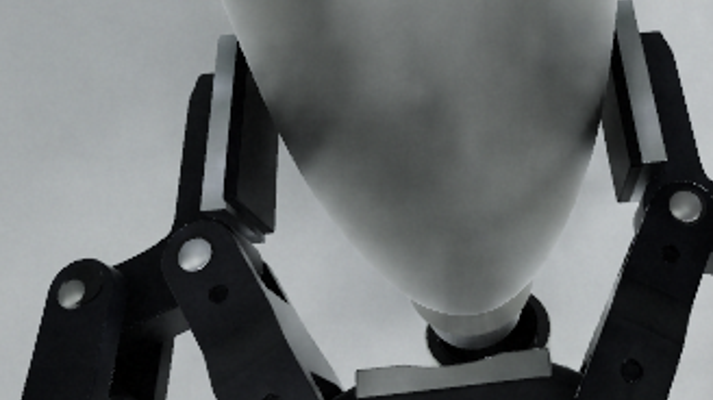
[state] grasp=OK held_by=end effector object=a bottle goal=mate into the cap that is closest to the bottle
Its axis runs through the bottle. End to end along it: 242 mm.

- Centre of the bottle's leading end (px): (473, 301)
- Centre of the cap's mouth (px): (487, 324)
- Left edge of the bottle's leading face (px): (425, 308)
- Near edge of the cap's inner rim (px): (493, 365)
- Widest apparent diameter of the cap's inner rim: 100 px
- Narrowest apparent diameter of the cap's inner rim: 76 px
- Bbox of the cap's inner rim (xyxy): [438, 288, 537, 364]
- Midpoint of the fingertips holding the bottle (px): (434, 12)
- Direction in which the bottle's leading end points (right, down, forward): [0.05, 0.65, 0.76]
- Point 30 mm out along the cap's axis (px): (479, 256)
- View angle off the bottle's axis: 25°
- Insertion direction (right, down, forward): [0.09, 0.87, 0.49]
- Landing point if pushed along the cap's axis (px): (476, 320)
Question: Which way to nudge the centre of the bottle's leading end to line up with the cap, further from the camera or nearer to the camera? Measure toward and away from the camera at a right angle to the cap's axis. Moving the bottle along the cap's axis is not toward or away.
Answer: Nearer
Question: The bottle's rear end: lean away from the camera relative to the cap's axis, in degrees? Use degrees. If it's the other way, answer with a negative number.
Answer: -20
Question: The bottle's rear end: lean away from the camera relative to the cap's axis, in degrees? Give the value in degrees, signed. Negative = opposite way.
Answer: -20
